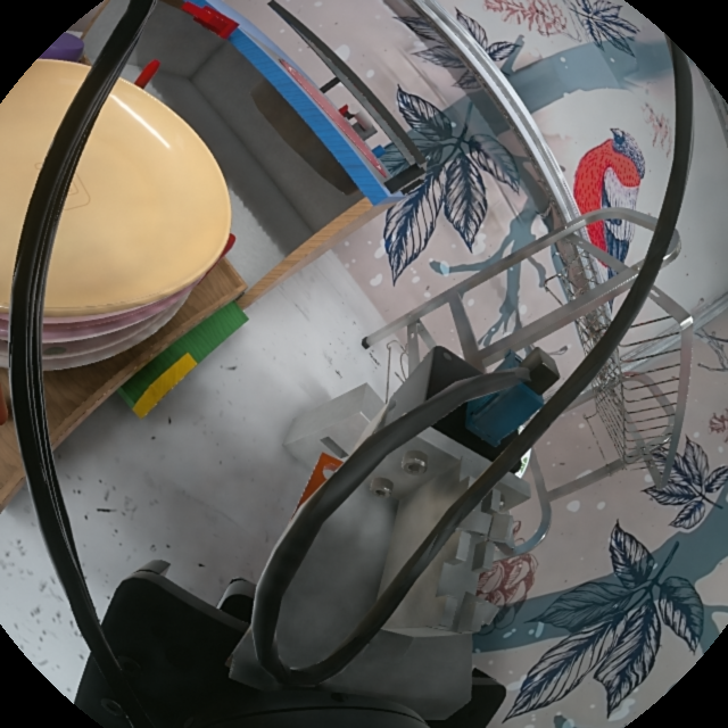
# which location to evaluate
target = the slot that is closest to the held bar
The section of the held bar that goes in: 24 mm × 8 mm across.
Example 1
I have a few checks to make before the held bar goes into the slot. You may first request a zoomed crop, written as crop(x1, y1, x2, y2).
crop(270, 390, 390, 510)
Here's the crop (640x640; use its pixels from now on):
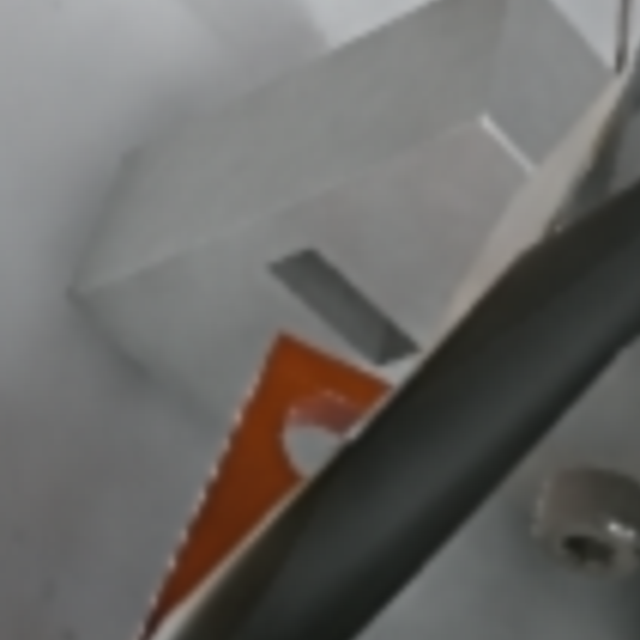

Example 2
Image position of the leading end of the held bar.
(351, 382)

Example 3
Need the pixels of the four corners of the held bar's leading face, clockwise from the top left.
(280, 328), (440, 405), (420, 434), (264, 359)

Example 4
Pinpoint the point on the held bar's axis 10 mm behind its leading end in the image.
(329, 438)

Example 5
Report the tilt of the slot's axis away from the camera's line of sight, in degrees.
52°

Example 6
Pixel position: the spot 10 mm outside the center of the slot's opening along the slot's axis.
(331, 365)

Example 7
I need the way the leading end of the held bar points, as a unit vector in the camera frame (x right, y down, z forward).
[0.24, -0.51, 0.83]

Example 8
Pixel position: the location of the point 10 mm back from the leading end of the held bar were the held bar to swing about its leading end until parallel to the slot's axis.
(337, 441)

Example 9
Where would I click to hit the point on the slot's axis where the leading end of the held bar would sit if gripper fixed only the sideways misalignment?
(328, 374)

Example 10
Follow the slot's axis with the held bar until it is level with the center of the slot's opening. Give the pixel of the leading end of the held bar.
(367, 318)

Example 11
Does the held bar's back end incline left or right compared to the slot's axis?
Left

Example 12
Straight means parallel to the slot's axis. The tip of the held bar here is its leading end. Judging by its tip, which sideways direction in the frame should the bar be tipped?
Left

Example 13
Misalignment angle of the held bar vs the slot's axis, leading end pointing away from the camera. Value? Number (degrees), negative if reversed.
2

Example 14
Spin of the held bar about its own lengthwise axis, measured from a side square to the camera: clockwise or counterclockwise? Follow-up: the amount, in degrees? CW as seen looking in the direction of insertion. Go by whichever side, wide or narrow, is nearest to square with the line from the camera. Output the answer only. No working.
Clockwise, 6°

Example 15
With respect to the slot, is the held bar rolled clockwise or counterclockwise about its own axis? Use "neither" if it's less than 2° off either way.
Counterclockwise

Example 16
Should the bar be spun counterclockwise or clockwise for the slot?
Clockwise

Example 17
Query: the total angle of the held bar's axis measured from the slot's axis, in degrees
7°
